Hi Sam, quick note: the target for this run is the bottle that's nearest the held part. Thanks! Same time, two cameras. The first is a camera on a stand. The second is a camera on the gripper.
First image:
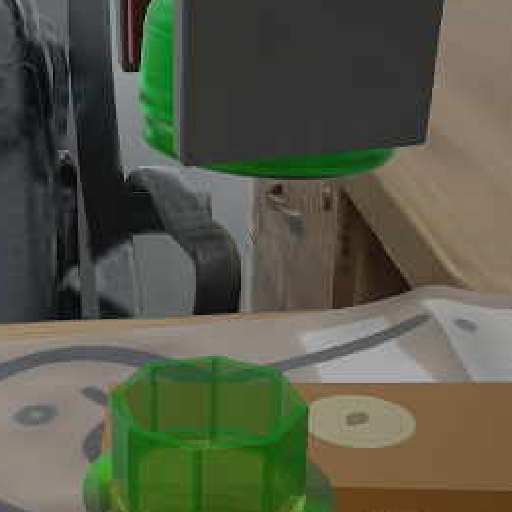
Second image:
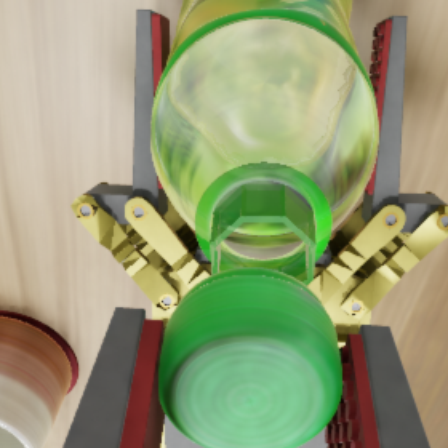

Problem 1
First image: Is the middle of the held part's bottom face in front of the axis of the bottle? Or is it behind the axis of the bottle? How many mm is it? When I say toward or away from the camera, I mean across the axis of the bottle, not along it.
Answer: 4 mm behind

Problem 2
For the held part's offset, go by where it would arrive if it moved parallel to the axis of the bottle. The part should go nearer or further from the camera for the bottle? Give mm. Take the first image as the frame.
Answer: Nearer, 4 mm.

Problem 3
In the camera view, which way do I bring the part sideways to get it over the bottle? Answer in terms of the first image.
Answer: To the left

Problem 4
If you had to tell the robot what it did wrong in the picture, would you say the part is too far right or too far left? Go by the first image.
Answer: I'd say it's too far right.

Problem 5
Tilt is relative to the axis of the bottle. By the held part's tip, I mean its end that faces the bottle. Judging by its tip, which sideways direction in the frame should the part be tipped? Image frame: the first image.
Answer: Right

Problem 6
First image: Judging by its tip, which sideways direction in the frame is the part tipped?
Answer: Left
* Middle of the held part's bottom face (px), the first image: [265, 142]
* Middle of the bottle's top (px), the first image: [206, 399]
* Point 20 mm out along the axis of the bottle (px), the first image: [208, 255]
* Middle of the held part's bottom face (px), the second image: [250, 336]
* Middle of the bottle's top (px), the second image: [262, 262]
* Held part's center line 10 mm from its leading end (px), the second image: [249, 372]
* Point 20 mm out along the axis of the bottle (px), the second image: [262, 321]
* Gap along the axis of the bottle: 33 mm
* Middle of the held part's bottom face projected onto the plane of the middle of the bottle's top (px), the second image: [253, 234]
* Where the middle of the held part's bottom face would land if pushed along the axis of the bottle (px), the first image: [257, 385]

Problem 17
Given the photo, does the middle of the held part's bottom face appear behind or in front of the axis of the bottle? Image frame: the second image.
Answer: In front

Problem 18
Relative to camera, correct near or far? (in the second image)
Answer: Far
